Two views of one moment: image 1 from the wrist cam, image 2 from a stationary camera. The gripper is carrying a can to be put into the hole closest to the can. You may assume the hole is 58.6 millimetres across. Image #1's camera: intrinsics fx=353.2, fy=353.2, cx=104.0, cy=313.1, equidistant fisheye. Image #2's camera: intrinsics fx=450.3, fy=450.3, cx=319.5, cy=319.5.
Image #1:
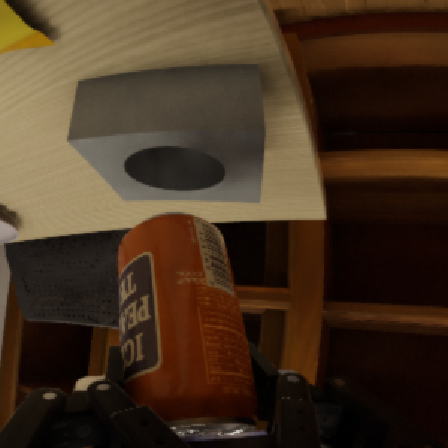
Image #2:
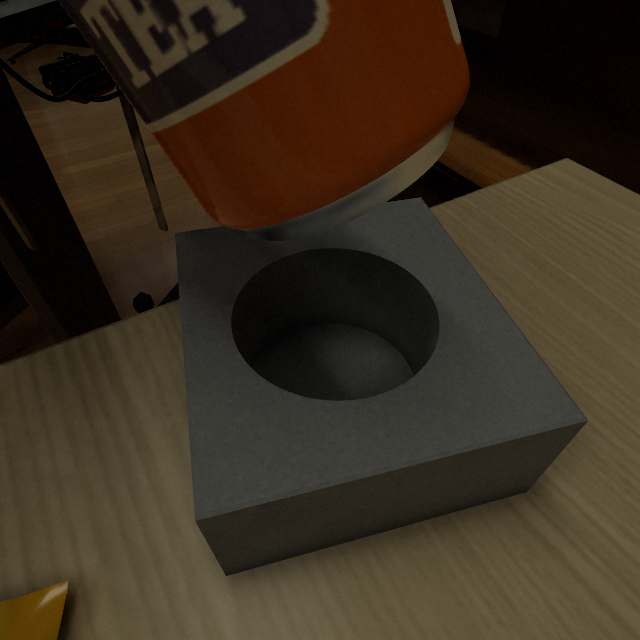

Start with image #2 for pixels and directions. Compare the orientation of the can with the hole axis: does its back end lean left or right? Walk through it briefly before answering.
Leading end at x=345, y=176
30 mm back along its center line: x=274, y=28
If it were straight, that would be at x=353, y=12
The difference has a component of 80.2 px left
At about 5.77 px/mm, that's 80.2 / 5.77 = 13.9 mm
Its back end leans asin(13.9 / 30) = 28° that way, so its leading end points right
So: Left

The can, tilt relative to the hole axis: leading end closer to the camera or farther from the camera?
Closer

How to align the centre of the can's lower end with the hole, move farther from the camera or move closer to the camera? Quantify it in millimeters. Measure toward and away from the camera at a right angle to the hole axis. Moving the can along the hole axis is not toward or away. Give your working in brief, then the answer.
Image #2: leading end at x=345, y=176, hole at x=335, y=312
Image #1: leading end at x=170, y=241, hole at x=174, y=171
Let g be the gap along the axis, d the offset away from image #2's camera, and s the offset to the right in image #2
s ≈ 0.9 mm
In image #2 it looks 29.4 mm out along the axis: 0.69 g + 0.72 d = 29.4
In image #1 it looks -0.1 mm across the axis (right is positive): 1.0 d - 0.1 s = -0.1
Solving: g = 42.6 mm, d = 0.0 mm
So: 0.0 mm
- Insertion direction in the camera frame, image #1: [0.11, -0.99, 0.03]
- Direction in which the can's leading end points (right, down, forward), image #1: [0.00, -0.87, 0.50]
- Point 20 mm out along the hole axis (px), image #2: x=337, y=257
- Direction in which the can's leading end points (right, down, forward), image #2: [0.45, 0.71, 0.54]
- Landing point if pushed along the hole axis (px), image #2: x=338, y=312
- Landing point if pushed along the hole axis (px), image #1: x=174, y=171
